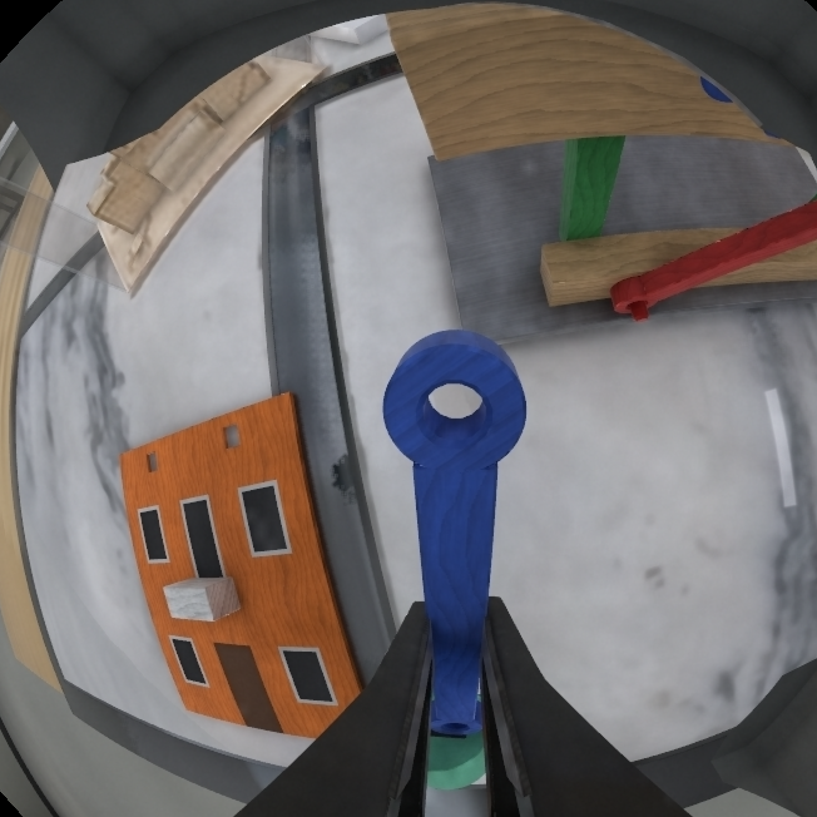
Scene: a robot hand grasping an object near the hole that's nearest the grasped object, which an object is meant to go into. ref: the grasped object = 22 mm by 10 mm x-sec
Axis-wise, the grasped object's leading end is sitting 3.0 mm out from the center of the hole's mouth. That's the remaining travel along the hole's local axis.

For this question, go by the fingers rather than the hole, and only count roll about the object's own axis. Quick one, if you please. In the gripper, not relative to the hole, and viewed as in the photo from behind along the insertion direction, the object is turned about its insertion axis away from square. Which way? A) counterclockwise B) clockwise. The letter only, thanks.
B
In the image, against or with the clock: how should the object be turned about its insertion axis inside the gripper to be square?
against the clock
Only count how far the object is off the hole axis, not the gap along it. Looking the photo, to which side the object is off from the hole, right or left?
Right
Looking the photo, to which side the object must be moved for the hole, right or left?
Left
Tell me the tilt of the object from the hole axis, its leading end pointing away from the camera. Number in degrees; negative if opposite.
6
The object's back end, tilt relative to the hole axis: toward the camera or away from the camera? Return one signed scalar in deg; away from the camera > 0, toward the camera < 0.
-6
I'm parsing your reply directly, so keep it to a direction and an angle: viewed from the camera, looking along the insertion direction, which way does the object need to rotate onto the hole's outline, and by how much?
clockwise 5°
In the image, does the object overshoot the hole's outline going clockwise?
No.
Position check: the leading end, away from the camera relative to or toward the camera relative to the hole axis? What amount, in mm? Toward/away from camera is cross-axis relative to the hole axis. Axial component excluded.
4.2 mm toward
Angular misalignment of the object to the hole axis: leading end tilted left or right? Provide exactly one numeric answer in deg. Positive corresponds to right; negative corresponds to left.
-5
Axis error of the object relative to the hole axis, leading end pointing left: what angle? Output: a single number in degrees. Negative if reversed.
5
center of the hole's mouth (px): [437, 724]
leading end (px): [455, 724]
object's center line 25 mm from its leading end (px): [456, 704]
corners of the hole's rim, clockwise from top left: [414, 712], [466, 715], [462, 737], [409, 732]
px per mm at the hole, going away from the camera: 2.0
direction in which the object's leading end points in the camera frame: [0.04, 0.89, 0.46]
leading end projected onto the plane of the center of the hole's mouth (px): [456, 727]
